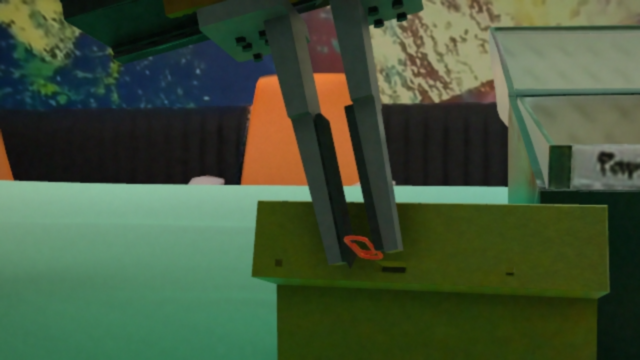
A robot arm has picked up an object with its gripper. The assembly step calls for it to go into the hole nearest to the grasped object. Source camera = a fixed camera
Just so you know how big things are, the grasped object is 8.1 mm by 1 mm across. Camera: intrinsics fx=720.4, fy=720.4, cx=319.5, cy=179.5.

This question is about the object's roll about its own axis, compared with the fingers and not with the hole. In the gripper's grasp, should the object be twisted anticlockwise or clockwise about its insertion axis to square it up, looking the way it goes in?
Anticlockwise
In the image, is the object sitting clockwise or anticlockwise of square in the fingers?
clockwise
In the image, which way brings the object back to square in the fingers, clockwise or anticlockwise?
anticlockwise
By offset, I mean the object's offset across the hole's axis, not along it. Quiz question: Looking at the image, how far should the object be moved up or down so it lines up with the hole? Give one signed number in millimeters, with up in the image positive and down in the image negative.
-2.3 mm
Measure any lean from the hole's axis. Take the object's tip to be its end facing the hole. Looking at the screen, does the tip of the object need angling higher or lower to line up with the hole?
Higher
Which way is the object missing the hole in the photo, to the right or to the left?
It's missing it to the left.
